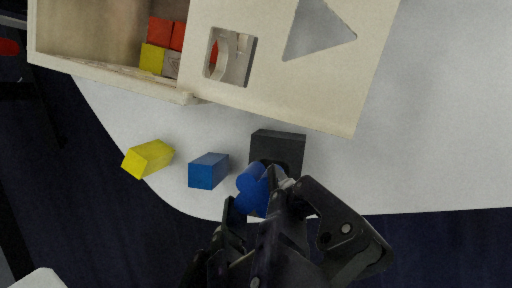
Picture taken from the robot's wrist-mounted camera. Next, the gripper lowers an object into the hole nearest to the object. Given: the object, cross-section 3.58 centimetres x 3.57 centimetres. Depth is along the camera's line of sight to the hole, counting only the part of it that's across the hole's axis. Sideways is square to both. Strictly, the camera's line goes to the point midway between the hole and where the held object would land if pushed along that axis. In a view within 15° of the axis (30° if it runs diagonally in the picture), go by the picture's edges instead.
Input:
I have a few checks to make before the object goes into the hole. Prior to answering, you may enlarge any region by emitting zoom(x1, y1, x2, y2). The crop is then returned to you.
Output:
zoom(220, 130, 320, 230)
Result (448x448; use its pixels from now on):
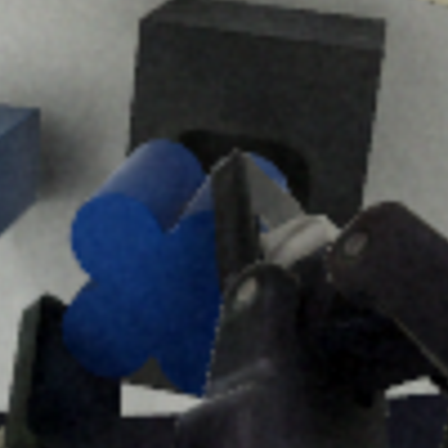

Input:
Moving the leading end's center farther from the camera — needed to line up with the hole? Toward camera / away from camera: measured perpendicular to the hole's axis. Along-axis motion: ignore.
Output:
yes

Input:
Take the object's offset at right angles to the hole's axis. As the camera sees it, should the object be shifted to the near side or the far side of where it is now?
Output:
the far side
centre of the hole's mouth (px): (230, 208)
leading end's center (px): (201, 226)
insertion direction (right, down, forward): [0.21, -0.19, 0.96]
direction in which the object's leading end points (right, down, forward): [0.22, -0.18, 0.96]
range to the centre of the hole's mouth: 27.5 cm
